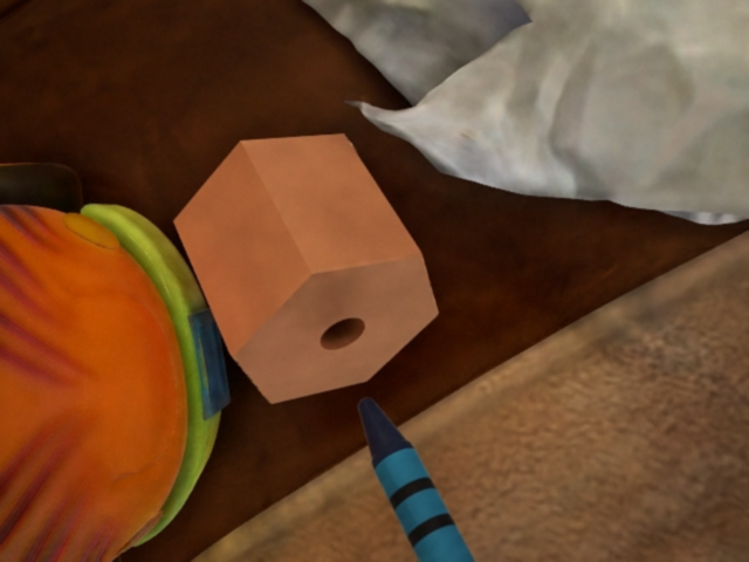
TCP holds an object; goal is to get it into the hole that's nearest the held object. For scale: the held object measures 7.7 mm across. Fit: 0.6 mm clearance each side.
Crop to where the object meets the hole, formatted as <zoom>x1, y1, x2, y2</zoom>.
<zoom>190, 252, 500, 562</zoom>
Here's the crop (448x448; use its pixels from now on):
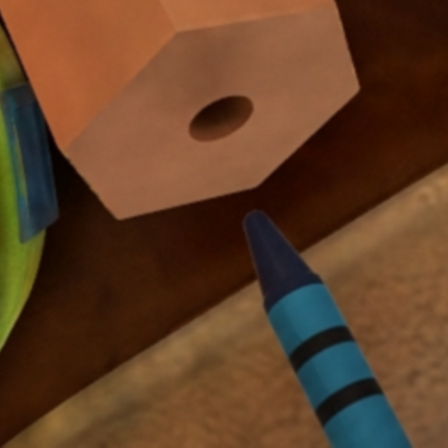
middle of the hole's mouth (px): (221, 118)
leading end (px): (251, 214)
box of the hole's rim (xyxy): [188, 95, 253, 141]
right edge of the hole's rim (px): (252, 102)
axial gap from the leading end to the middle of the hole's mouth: 14 mm
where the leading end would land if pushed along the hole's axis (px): (206, 127)

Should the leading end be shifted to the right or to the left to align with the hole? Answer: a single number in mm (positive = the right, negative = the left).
2

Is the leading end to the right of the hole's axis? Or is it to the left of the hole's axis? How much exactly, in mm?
left, 2 mm
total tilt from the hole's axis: 1°
